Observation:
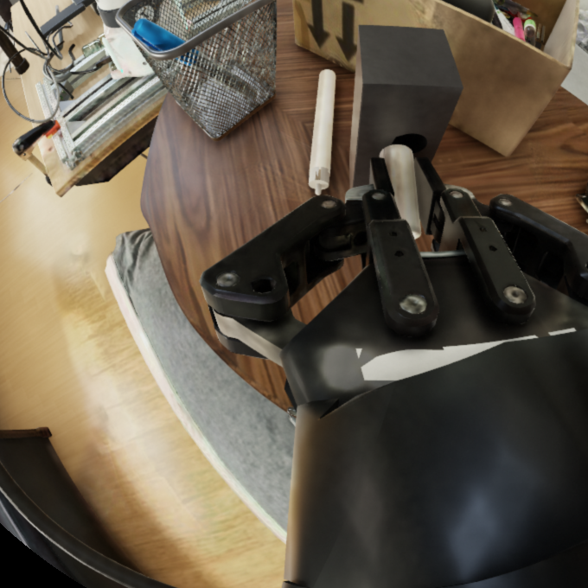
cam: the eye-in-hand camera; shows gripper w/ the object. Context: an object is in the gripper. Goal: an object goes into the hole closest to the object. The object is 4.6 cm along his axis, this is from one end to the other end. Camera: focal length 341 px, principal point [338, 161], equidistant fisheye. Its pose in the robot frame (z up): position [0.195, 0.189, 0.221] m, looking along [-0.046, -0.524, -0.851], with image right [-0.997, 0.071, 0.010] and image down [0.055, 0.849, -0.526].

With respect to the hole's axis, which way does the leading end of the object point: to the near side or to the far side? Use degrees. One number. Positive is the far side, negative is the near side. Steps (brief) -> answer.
If it were straight, the object would be seen about 57° from end-on
It's seen about 58° from end-on
Its tail end leans 58 - 57 = 1° to the far side, so its leading end points to the near side
Answer: -1
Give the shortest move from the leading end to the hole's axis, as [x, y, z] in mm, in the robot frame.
[-6.2, 0.4, 6.4]
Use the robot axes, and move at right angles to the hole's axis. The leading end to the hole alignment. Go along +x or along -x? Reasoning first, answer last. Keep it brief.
Move right ≈ 7.5 mm, along [-0.97, 0.07, 0.23]
Move to the far side ≈ -4.8 mm, along [-0.23, 0.02, -0.97]
x: 7.5 × -0.97 + -4.8 × -0.23 = -6.2 mm
Answer: -x
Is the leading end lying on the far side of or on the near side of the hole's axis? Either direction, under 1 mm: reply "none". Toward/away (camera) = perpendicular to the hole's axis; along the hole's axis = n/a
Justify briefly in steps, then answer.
Leading end at [395, 152], hole at [408, 144]
Gap along the axis ≈ 0.9 mm
Pushed straight in, it lands at [395, 150]
Its miss has a component of 5.1 px to the far side
Scale that way ≈ 1.07 px/mm
Offset = 5.1 / 1.07 = 4.8 mm
Answer: Far side
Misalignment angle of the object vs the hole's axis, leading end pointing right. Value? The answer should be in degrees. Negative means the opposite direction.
0
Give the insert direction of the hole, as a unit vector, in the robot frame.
[-0.07, -1.00, 0.00]
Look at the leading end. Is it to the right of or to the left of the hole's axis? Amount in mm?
Left, 7.5 mm
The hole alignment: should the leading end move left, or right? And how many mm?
Right, 7.5 mm
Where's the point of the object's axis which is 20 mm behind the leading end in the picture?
[398, 186]
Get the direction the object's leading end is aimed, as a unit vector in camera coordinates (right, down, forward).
[0.00, -0.86, 0.51]
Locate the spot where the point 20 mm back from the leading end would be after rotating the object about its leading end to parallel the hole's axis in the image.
[398, 186]
